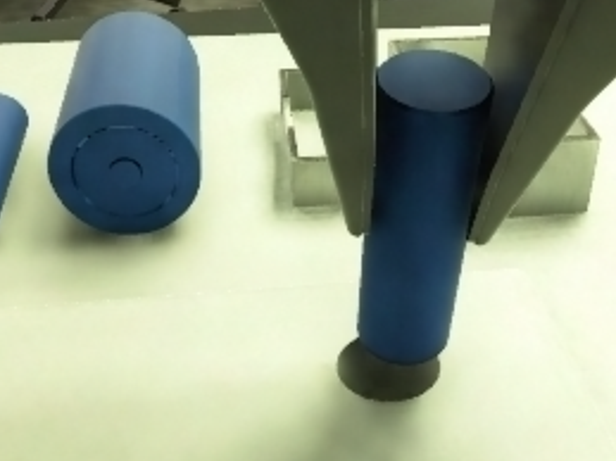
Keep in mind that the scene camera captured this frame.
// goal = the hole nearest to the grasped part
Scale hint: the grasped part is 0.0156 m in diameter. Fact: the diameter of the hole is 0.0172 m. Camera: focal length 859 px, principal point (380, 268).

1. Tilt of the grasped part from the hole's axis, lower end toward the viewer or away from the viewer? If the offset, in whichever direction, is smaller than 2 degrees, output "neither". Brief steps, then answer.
Lower end at (403, 331)
30 mm back along its center line: (420, 193)
If it were straight, that would be at (409, 176)
The difference has a component of 15.2 px toward the viewer
At about 3.46 px/mm, that's 15.2 / 3.46 = 4.4 mm
Its back end leans asin(4.4 / 30) = 8° that way, so its lower end points away from the viewer
Final answer: Away
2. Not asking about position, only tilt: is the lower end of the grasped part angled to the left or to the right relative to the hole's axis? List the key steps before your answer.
Lower end at (403, 331)
30 mm back along its center line: (420, 193)
If it were straight, that would be at (409, 176)
The difference has a component of 10.8 px to the right
At about 6.83 px/mm, that's 10.8 / 6.83 = 1.6 mm
Its back end leans asin(1.6 / 30) = 3° that way, so its lower end points to the left
Final answer: Left
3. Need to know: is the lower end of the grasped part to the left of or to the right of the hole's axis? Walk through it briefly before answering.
Lower end at (403, 331), hole at (388, 364)
Gap along the axis ≈ 4.2 mm
Pushed straight in, it lands at (402, 349)
Its miss has a component of 13.4 px to the right
Scale that way ≈ 5.89 px/mm
Offset = 13.4 / 5.89 = 2.3 mm
Final answer: Right
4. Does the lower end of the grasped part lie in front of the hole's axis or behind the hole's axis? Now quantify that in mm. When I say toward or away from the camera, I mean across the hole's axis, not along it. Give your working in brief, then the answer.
Lower end at (403, 331), hole at (388, 364)
Gap along the axis ≈ 4.2 mm
Pushed straight in, it lands at (402, 349)
Its miss has a component of 15.7 px away from the viewer
Scale that way ≈ 3.94 px/mm
Offset = 15.7 / 3.94 = 4.0 mm
Final answer: 4.0 mm behind
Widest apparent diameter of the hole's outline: 103 px
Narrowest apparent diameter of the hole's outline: 69 px
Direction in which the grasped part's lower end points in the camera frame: [-0.06, 0.71, 0.70]
